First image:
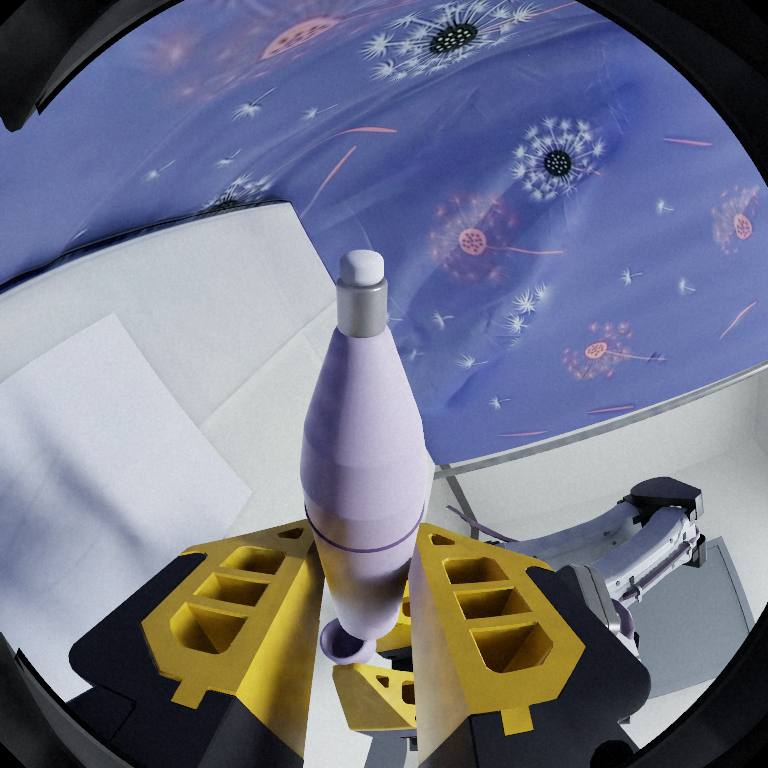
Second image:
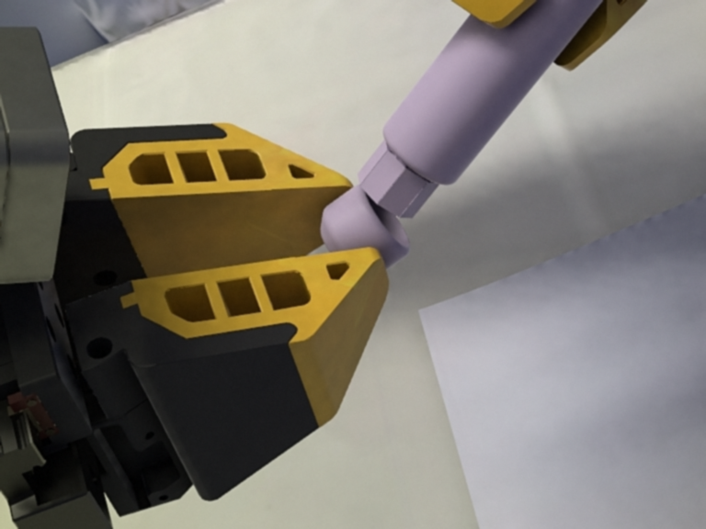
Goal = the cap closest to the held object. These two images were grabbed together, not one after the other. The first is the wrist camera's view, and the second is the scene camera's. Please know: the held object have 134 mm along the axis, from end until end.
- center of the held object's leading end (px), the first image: (368, 622)
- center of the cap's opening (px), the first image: (343, 637)
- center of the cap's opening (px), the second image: (386, 216)
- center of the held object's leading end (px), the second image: (384, 195)
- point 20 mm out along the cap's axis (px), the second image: (452, 170)
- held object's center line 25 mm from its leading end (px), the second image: (448, 116)
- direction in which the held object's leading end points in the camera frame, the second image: [-0.58, 0.73, 0.36]
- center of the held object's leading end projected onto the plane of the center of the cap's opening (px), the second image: (367, 208)
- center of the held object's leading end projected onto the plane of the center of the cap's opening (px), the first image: (371, 626)

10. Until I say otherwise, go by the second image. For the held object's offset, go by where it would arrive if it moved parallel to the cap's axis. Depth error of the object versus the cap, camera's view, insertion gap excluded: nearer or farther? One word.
nearer

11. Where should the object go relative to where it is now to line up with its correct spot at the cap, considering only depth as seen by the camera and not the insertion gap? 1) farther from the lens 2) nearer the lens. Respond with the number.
1

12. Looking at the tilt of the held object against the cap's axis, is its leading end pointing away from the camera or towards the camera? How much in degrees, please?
7.4 deg away

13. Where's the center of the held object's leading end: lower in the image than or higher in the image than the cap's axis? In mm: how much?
4.4 mm higher

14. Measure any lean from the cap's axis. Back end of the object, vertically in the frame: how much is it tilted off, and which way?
15.4°, up
